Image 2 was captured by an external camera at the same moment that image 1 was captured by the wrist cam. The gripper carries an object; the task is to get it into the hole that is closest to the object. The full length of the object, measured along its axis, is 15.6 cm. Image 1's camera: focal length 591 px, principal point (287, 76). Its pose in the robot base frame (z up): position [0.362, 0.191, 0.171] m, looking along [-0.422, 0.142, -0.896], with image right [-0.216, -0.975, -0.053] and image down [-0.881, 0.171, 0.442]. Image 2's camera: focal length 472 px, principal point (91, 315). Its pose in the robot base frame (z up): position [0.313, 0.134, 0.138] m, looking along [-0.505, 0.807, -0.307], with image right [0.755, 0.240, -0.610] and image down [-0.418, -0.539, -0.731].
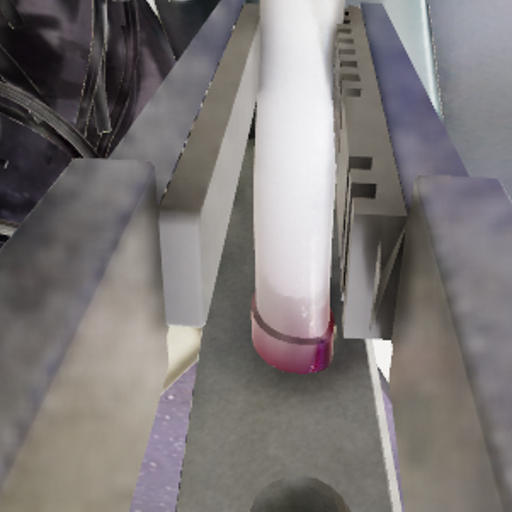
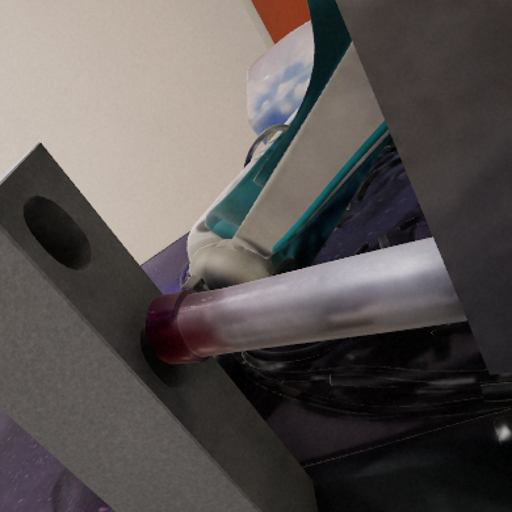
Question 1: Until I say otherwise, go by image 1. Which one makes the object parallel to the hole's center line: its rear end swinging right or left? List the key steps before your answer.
Leading end at (291, 341)
50 mm back along its center line: (303, 77)
If it were straight, that would be at (217, 101)
The difference has a component of 91.0 px right
At about 6.72 px/mm, that's 91.0 / 6.72 = 13.5 mm
Its rear end leans asin(13.5 / 50) = 16° that way, so its leading end points left
=> Left
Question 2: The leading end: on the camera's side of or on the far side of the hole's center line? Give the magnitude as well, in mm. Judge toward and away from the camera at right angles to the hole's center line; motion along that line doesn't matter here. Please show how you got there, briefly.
Image 1: leading end at (291, 341), hole at (295, 334)
Image 2: leading end at (167, 330), hole at (165, 355)
Let g be the gap along the axis, d the offset away from image 1's camera, and s the offset to the right in image 1
s ≈ -1.2 mm
In image 1 it looks -1.0 mm out along the axis: 0.67 g + 0.74 d + 0.01 s = -1.0
In image 2 it looks 2.7 mm out along the axis: 0.91 g + 0.3 d - 0.29 s = 2.7
Solving: g = 4.3 mm, d = -5.2 mm
=> Camera's side, 5.2 mm
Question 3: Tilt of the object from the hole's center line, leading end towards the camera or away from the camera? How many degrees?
Towards, 4°
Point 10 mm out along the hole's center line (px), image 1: (284, 296)
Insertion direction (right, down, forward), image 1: [0.22, 0.88, 0.42]
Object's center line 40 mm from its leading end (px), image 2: (396, 291)
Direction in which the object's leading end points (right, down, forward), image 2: [-0.76, 0.17, 0.63]
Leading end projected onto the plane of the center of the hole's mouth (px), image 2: (150, 338)
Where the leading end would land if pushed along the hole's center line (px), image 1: (296, 358)
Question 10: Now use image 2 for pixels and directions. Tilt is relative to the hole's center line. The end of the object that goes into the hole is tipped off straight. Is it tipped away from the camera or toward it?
away
